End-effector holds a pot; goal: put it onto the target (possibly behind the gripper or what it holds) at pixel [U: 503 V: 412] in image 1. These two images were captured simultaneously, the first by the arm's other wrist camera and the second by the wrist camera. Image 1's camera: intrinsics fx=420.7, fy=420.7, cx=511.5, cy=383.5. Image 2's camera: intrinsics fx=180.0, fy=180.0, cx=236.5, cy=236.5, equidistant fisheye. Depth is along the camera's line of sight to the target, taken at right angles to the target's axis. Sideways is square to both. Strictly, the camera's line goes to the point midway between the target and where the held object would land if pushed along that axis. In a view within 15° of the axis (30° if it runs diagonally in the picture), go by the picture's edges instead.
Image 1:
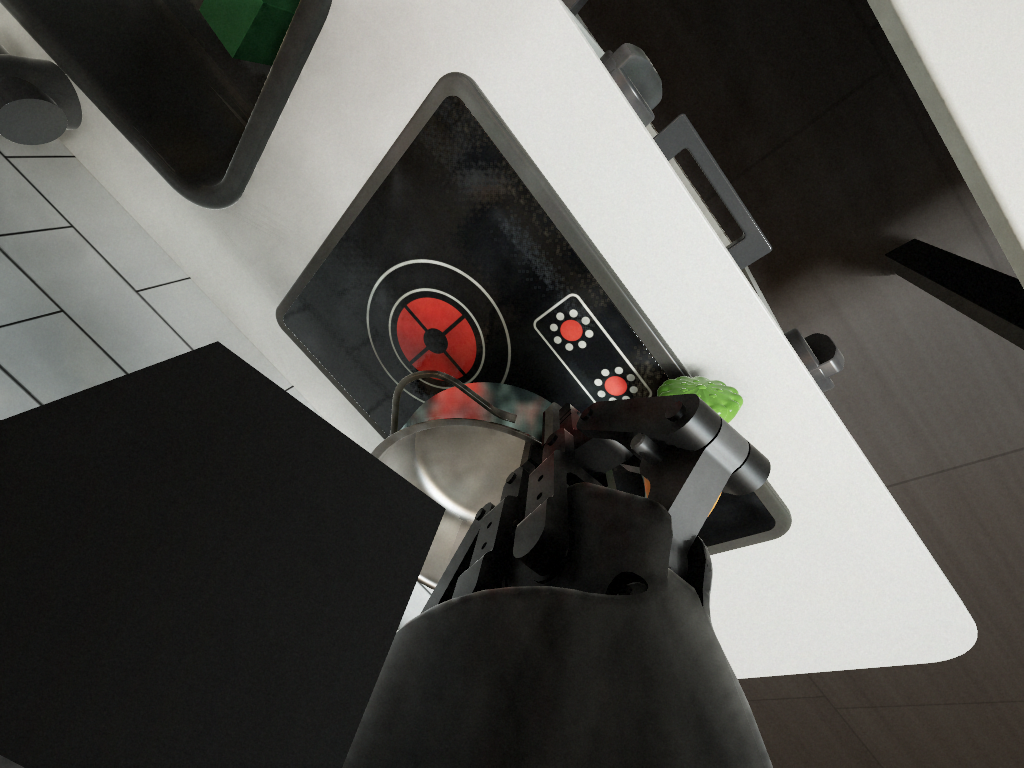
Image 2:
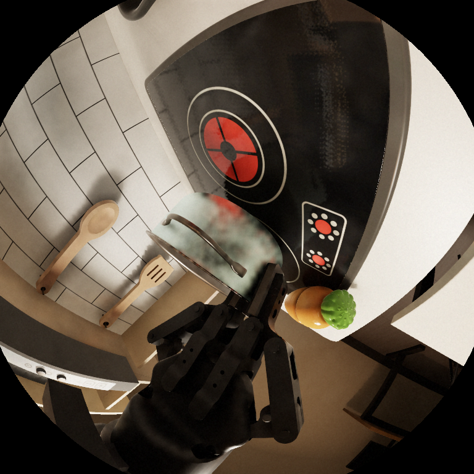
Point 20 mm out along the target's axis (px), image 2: [234, 227]
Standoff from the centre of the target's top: 14.1 mm
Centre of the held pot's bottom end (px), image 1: [497, 458]
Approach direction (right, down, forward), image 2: [0.67, -0.66, 0.34]
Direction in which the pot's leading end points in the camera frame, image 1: [0.17, -0.47, 0.87]
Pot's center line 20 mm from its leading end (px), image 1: [490, 481]
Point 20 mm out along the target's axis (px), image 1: [490, 431]
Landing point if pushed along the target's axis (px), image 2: [243, 221]
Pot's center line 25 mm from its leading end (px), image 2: [218, 252]
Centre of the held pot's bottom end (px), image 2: [233, 231]
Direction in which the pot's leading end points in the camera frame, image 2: [0.54, -0.77, 0.34]
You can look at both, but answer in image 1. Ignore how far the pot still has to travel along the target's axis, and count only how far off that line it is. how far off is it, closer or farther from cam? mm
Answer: farther, 20.1 mm
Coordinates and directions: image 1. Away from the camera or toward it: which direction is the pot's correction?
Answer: Toward the camera.
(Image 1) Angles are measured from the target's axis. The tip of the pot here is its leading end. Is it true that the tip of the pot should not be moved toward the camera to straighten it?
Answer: No
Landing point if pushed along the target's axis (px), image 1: [506, 444]
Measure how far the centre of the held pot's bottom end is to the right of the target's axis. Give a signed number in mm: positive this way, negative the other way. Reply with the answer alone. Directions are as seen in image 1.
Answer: 11.6
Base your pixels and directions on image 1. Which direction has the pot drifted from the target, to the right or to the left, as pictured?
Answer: It has drifted to the right.
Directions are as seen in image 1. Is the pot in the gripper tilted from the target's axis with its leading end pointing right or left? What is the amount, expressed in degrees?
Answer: 9° left
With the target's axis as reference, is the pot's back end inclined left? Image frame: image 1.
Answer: No
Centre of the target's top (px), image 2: [250, 212]
